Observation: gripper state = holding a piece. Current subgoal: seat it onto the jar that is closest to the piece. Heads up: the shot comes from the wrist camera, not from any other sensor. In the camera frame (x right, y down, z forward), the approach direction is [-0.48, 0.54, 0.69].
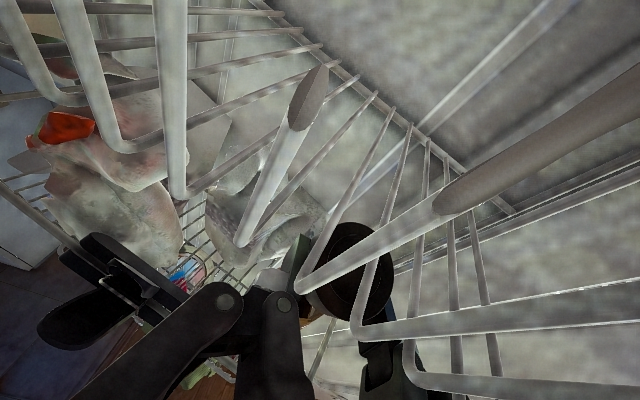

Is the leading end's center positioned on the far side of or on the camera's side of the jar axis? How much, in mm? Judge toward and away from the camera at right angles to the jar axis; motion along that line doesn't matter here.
3.5 mm to the far side
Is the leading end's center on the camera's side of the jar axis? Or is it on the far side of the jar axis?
Far side
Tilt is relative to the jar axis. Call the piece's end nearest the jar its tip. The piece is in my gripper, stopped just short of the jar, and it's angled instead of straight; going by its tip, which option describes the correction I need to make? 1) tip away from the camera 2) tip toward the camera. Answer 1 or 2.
2
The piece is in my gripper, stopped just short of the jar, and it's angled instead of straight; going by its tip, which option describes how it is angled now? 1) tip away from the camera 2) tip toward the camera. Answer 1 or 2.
1
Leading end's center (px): (337, 269)
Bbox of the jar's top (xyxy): [276, 257, 331, 321]
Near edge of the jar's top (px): (279, 302)
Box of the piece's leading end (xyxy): [298, 229, 372, 316]
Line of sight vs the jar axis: 29°
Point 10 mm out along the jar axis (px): (312, 283)
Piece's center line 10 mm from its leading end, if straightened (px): (348, 263)
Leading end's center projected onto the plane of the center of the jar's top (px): (310, 285)
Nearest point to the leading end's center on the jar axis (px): (332, 271)
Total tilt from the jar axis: 16°
